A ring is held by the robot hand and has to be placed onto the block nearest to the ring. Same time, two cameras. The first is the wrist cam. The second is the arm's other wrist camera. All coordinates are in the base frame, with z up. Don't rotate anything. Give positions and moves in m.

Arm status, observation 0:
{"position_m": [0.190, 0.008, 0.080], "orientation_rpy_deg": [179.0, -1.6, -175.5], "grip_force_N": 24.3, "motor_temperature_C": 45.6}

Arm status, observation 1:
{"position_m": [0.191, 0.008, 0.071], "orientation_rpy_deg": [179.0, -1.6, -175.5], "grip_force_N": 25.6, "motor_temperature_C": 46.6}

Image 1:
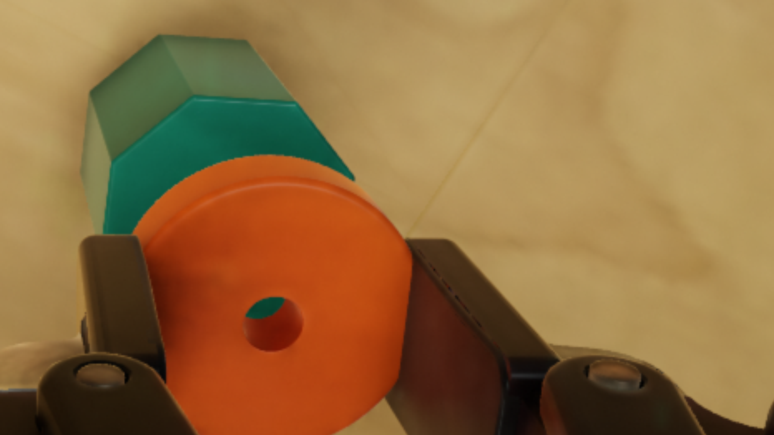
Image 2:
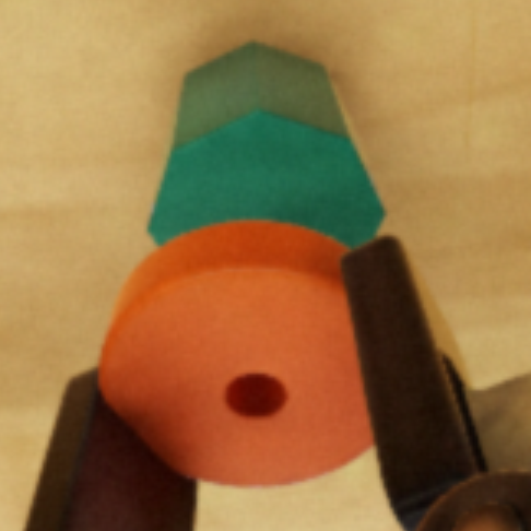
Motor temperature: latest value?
46.6 C

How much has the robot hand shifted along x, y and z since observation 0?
[0.001, 0.000, -0.009]
